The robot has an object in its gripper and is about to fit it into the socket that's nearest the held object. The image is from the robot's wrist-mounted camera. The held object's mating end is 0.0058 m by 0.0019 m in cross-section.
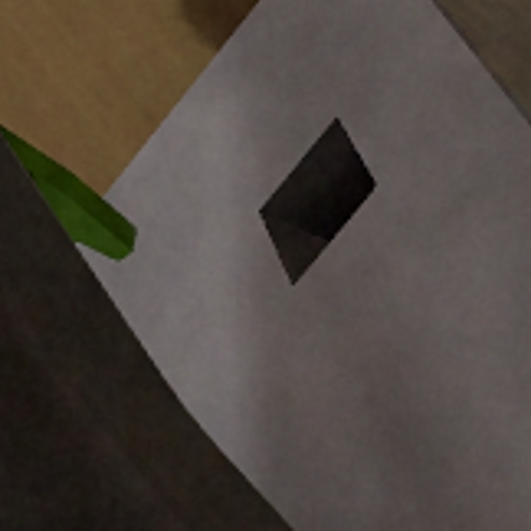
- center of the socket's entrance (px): [315, 199]
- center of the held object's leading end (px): [128, 245]
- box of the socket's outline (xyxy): [258, 115, 377, 287]
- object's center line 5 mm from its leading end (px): [76, 212]
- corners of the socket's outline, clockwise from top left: [337, 115], [377, 185], [292, 287], [258, 211]
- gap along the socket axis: 17.2 mm
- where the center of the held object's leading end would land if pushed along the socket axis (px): [285, 306]
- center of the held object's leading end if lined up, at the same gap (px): [165, 132]

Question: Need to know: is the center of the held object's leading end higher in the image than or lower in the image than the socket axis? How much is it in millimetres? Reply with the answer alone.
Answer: 8.5 mm lower

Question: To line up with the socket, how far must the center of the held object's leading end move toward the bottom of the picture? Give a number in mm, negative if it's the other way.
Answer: -8.5

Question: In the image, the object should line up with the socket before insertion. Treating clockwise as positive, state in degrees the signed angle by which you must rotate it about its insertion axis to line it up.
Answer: -24°

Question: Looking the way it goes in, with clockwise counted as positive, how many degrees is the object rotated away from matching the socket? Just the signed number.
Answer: +24

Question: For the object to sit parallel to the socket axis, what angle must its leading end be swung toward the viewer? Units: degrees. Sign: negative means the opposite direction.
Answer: -14
